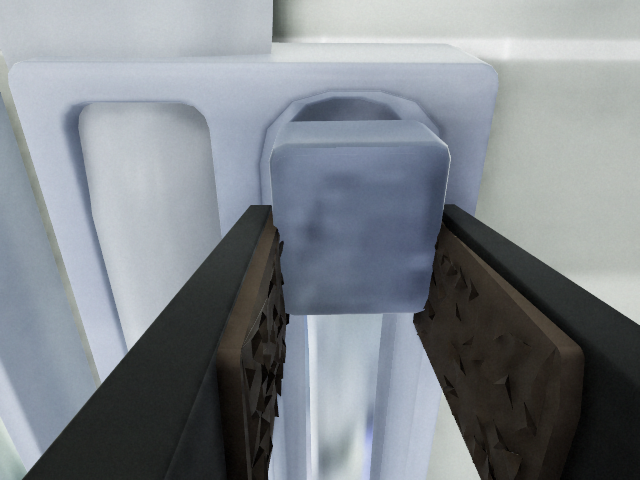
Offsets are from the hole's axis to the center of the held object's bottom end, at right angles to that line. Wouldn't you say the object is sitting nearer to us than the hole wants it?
Yes
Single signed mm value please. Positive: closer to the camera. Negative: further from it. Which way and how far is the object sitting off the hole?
1.6
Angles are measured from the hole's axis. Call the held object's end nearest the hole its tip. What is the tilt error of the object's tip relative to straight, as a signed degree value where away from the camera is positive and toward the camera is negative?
-3°
